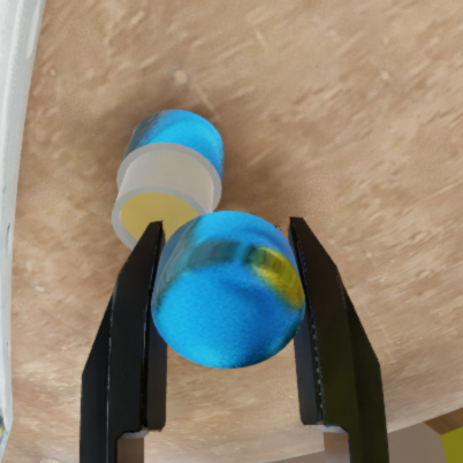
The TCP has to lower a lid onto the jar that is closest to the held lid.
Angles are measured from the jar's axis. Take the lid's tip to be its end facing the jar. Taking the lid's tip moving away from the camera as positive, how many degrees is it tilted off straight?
15°
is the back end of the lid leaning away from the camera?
no
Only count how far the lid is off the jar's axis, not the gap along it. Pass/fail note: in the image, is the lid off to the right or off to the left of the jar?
Off to the right
